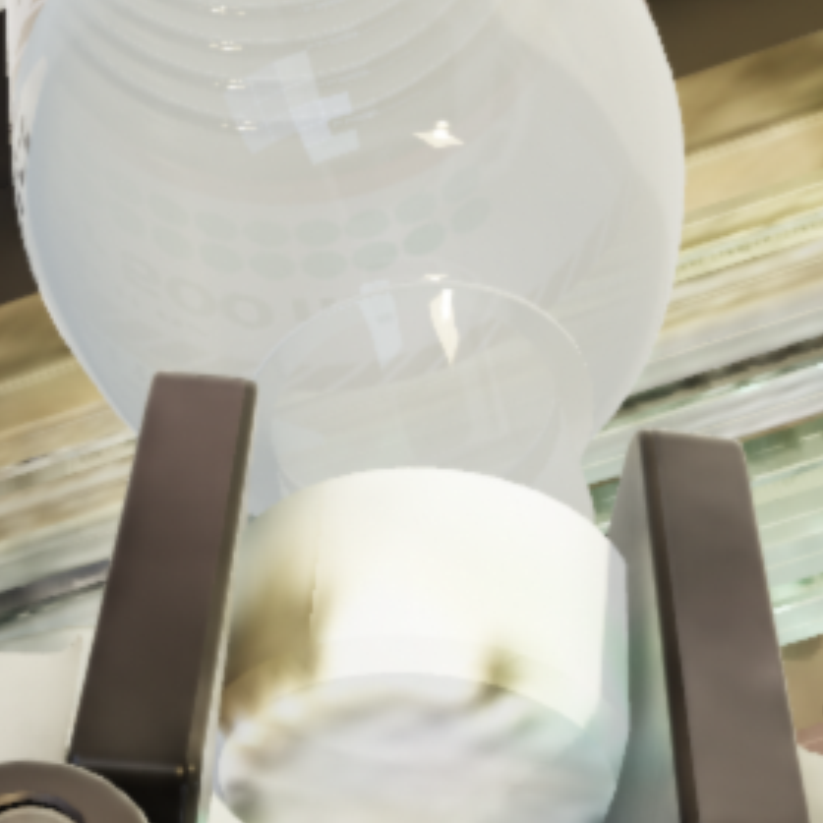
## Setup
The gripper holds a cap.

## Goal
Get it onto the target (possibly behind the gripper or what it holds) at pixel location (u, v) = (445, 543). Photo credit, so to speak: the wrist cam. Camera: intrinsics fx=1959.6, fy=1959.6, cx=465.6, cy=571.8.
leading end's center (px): (428, 605)
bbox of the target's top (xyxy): [293, 428, 595, 646]
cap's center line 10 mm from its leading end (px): (420, 733)
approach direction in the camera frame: [-0.18, -0.71, 0.68]
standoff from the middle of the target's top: 20.5 mm
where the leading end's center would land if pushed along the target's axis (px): (381, 400)
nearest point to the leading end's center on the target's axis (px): (494, 745)

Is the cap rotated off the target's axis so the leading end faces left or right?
right

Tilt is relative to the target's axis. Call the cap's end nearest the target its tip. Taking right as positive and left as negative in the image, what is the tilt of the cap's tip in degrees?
13.3°

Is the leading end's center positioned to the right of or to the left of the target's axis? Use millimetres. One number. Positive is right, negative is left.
-2.2

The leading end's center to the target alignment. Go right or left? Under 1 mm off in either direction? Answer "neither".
right

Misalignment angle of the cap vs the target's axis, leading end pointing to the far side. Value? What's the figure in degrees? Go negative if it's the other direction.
-3.0

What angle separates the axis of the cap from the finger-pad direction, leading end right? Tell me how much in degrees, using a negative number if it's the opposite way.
0.1

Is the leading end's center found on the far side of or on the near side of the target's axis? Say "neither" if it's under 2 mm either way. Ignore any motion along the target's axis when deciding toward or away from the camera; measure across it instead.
near side

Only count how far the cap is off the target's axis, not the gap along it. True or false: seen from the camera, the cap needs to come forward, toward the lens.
False
